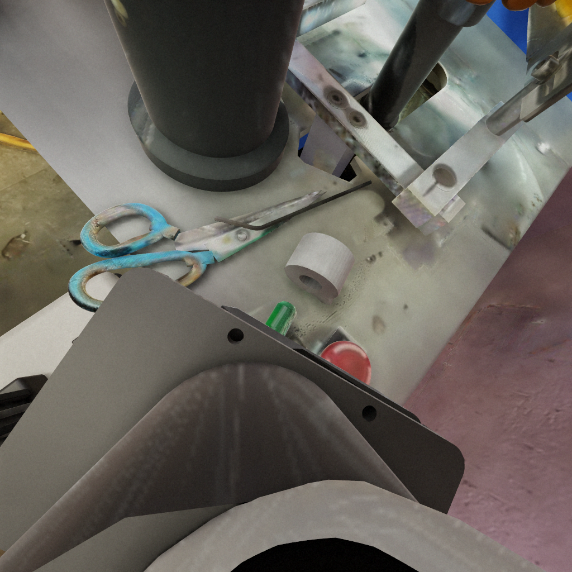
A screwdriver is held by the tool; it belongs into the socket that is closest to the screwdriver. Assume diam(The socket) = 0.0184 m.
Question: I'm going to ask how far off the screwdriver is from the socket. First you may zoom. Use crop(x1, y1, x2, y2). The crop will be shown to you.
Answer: crop(230, 230, 340, 340)
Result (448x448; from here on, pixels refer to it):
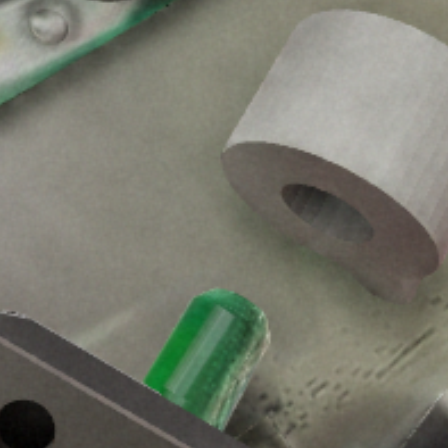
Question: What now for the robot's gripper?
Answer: Shift the screwdriver 5.8 mm right and 2.2 mm away from the camera. Then guide it straight in.
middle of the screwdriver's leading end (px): (241, 300)
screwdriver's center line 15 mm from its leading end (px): (198, 377)
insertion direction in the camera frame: [0.48, -0.82, 0.31]
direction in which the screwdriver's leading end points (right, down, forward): [0.48, -0.83, 0.30]
